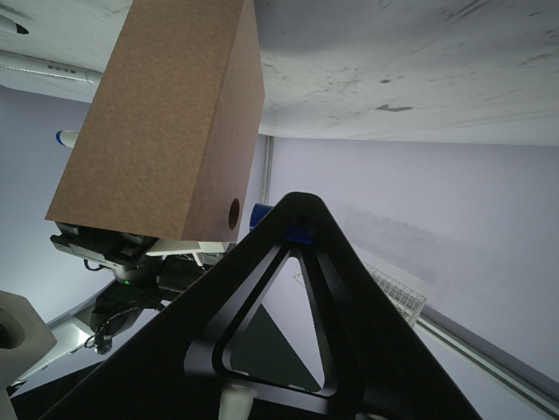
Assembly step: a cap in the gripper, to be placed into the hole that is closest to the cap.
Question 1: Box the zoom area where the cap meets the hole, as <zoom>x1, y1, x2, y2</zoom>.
<zoom>190, 160, 290, 260</zoom>
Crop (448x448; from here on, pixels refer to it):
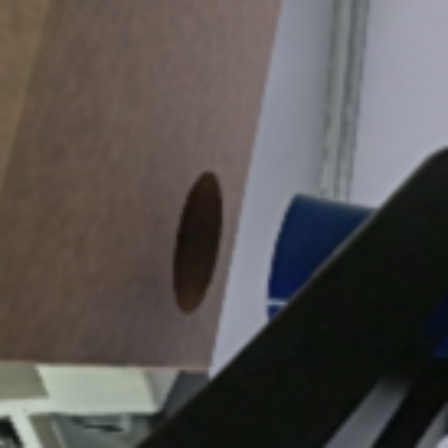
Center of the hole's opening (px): (199, 242)
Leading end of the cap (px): (286, 258)
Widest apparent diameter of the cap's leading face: 136 px
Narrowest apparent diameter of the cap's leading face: 26 px
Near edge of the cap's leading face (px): (271, 256)
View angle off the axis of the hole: 73 deg
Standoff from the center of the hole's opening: 0.8 cm
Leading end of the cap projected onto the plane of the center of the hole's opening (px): (204, 246)

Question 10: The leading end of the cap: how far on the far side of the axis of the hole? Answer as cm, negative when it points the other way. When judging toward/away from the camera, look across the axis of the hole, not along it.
0.2

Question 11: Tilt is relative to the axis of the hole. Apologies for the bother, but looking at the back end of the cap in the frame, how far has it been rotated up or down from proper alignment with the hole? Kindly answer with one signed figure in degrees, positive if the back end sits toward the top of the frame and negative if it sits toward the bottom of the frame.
-3°
